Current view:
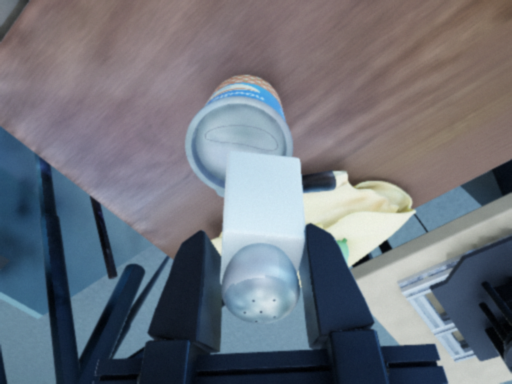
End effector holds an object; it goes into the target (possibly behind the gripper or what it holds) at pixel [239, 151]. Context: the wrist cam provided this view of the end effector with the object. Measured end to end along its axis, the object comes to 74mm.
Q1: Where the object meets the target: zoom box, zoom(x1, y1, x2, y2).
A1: zoom(90, 70, 380, 360)
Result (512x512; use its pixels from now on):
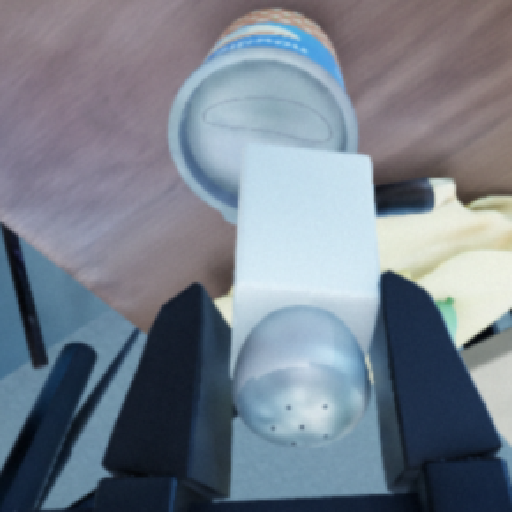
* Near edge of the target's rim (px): (267, 59)
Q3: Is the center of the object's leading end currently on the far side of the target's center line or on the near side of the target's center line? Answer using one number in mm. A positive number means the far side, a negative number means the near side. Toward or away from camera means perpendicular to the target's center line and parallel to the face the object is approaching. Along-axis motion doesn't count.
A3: 0.3
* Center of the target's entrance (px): (263, 143)
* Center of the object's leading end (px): (299, 204)
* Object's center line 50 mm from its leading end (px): (300, 327)
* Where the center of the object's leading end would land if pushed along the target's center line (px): (300, 146)
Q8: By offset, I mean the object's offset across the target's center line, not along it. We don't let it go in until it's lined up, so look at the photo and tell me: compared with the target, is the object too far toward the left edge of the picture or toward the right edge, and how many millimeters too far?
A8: Toward the right edge, 12.9 mm
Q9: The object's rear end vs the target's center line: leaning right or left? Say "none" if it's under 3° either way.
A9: none
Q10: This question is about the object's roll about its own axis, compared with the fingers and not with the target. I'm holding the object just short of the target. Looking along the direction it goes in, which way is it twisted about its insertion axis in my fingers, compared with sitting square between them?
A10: Clockwise
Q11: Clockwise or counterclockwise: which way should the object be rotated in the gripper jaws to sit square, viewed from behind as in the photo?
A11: Counterclockwise
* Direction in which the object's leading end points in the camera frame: [0.01, -0.53, 0.85]
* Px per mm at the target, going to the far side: 2.6
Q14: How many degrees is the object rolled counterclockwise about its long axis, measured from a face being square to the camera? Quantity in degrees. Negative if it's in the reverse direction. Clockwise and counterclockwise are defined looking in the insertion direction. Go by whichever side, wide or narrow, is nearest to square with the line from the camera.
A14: -7
